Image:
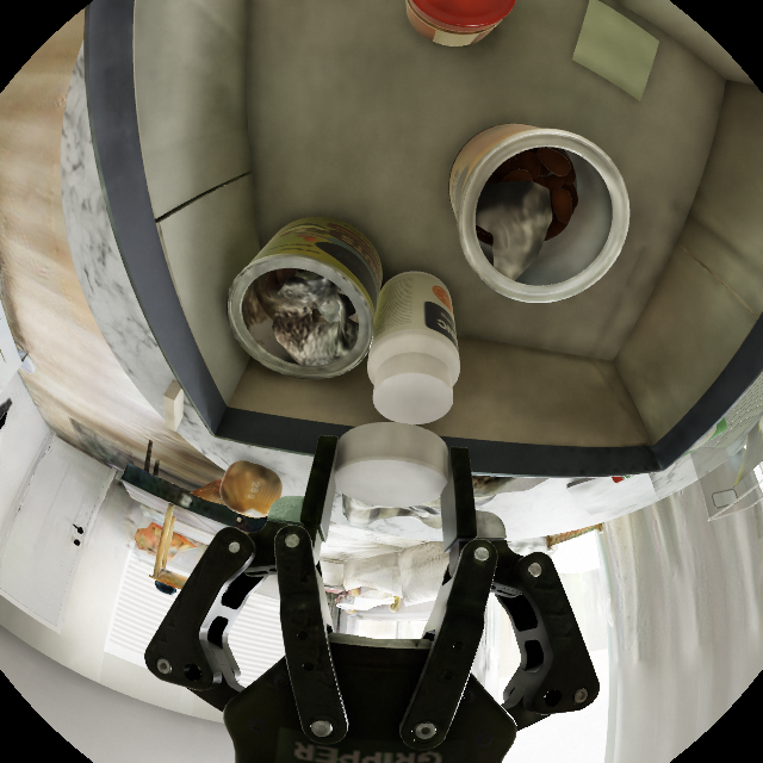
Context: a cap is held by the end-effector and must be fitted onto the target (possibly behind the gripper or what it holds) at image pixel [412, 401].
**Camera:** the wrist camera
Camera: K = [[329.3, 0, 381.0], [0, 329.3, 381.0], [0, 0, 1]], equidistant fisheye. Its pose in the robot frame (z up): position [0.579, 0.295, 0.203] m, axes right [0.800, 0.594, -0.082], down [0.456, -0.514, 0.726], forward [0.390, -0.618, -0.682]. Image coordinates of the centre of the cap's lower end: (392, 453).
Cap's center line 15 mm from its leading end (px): (389, 485)
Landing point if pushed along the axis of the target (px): (396, 390)
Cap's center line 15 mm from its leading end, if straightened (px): (389, 485)

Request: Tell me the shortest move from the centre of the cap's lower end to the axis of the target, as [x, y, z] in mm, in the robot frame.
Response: [11.6, -1.2, 0.0]

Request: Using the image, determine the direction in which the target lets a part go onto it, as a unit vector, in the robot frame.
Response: [0.00, 0.00, -1.00]

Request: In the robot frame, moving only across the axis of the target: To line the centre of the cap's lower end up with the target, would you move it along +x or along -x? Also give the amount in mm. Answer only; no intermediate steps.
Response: +x, 11.6 mm

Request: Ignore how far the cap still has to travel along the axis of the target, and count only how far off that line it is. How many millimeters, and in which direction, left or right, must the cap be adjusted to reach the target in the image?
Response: 8.4 mm, right

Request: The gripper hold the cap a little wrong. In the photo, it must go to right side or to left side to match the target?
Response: Right side

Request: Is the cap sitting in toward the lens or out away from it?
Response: in

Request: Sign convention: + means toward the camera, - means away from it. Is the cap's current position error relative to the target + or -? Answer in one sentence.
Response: The error is +.

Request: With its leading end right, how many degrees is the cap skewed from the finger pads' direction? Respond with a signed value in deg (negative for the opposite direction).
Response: 0.1

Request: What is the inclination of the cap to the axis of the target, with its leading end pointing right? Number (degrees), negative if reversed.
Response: -0.3

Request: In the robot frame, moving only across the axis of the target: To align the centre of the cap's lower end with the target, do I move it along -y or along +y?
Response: -y
